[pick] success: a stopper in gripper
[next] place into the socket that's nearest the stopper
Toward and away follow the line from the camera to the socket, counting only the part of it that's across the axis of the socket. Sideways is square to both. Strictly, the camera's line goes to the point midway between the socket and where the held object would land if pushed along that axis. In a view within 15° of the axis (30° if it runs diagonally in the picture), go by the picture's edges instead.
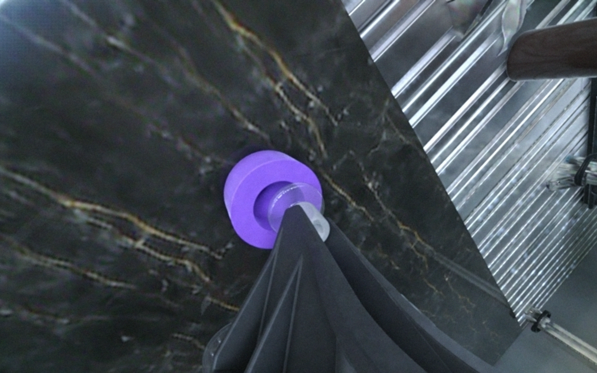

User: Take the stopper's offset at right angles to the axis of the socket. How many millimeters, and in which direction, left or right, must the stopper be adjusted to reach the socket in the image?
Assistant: 6 mm, left
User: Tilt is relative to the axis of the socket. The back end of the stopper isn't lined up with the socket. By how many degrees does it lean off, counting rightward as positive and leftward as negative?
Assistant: -3.1°
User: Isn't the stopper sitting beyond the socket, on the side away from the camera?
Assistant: No
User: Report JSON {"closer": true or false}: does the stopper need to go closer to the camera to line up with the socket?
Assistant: {"closer": false}
